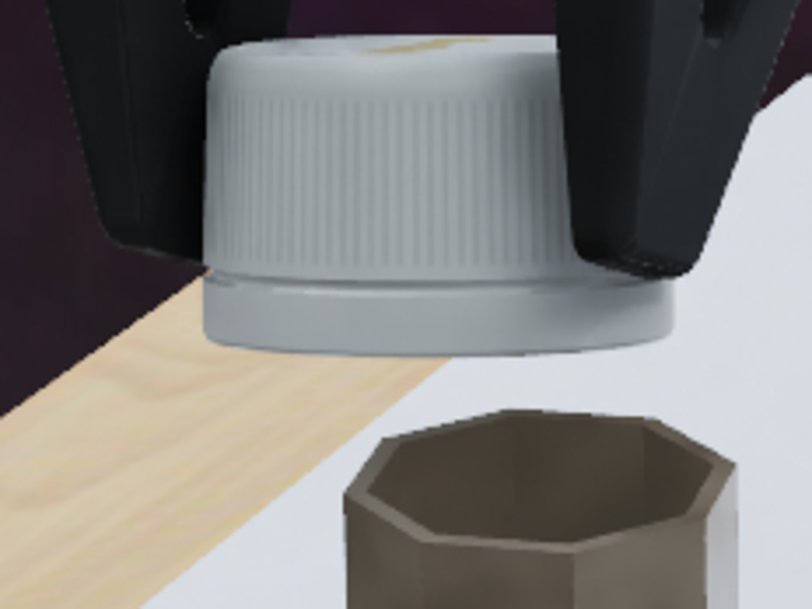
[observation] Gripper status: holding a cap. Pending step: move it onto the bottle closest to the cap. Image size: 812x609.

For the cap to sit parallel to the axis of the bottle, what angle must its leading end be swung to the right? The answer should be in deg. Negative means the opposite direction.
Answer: 0.9
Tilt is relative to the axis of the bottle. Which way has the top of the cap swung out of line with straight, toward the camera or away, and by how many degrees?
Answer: Away from the camera, 15.1°
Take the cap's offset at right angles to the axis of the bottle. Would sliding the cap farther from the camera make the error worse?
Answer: Yes
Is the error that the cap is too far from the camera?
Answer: Yes
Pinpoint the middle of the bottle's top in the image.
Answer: (540, 478)
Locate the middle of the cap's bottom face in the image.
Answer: (438, 336)
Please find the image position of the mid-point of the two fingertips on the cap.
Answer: (396, 264)
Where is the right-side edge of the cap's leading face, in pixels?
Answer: (674, 334)
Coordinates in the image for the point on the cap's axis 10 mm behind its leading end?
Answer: (437, 185)
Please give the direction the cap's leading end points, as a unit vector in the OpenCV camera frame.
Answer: [0.01, 0.99, 0.10]
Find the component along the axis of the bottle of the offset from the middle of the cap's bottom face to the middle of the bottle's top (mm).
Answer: 7
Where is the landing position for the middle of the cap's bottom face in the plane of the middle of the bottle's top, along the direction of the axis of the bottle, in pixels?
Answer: (440, 429)
